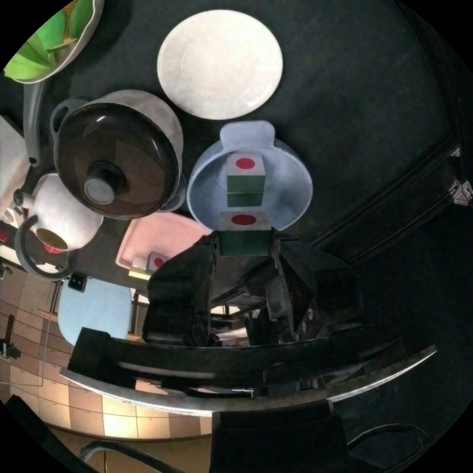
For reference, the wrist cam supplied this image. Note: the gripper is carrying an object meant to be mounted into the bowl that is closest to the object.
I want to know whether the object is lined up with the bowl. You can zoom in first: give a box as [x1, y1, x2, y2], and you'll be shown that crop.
[130, 30, 390, 290]
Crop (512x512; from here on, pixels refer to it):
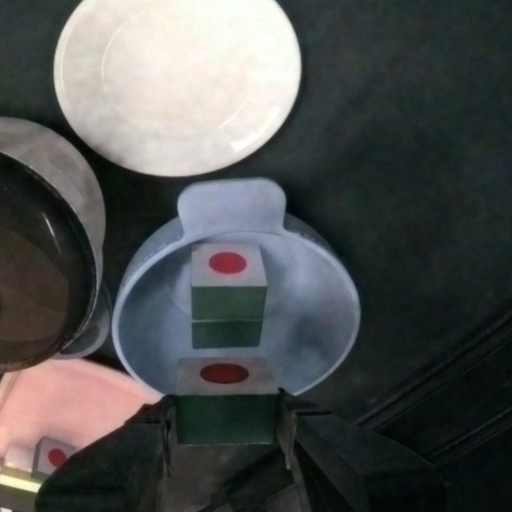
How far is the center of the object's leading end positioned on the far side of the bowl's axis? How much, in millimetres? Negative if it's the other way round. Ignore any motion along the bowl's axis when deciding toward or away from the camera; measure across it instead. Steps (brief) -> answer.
Leading end at [221, 378], bowl at [239, 339]
Gap along the axis ≈ 23.4 mm
Pushed straight in, it lands at [217, 339]
Its miss has a component of 2.2 px nearer to the camera
Scale that way ≈ 1.48 px/mm
Offset = 2.2 / 1.48 = 1.5 mm
So: -1.5
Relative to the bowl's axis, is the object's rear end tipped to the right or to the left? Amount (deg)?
right, 2°
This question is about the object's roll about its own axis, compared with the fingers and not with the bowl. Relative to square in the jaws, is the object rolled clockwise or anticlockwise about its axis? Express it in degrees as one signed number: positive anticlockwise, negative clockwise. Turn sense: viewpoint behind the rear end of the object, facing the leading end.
0
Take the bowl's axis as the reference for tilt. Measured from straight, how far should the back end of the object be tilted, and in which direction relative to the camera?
27°, away from the camera
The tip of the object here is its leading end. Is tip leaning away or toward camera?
away
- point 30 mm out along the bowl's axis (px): [247, 390]
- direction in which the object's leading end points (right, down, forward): [-0.03, -0.47, 0.88]
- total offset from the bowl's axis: 10.5 mm
